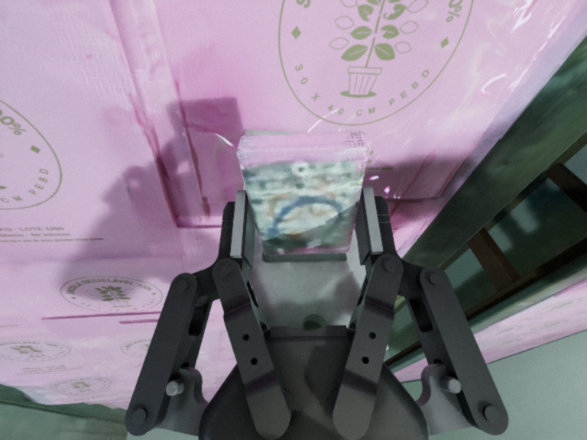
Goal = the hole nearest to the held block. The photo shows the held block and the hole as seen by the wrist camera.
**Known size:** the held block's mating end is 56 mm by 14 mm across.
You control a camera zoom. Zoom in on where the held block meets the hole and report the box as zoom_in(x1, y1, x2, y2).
zoom_in(230, 110, 430, 310)
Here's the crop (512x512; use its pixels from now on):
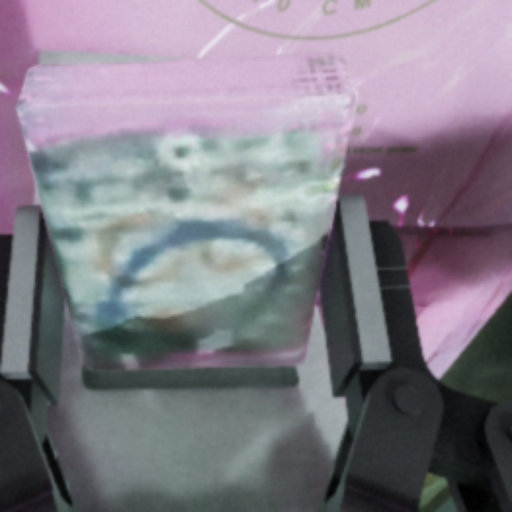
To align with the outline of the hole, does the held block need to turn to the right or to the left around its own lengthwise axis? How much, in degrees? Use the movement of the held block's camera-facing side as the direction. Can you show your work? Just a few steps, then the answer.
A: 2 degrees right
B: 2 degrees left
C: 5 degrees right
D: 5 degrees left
Across its leading end, its midline runs from (86, 352) to (301, 346)
Matched to the hole, that would run from (86, 360) to (299, 337)
So it's rolled about 5° to the left
So: C
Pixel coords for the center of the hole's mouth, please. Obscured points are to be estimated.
(191, 364)
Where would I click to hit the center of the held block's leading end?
(193, 349)
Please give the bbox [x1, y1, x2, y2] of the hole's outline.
[81, 340, 301, 390]
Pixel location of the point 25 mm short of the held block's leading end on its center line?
(191, 287)
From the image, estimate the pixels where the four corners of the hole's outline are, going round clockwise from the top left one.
(81, 341), (289, 340), (301, 386), (82, 390)
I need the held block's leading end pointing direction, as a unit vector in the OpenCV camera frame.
[0.05, 0.64, 0.77]
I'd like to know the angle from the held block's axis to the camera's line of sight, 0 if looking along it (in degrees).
34 degrees
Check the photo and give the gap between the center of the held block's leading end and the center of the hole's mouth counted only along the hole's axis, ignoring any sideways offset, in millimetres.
4.7 mm
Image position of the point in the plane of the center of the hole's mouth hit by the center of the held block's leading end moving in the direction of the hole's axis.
(190, 359)
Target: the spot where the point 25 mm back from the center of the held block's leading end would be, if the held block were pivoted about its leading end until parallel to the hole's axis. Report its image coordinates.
(210, 288)
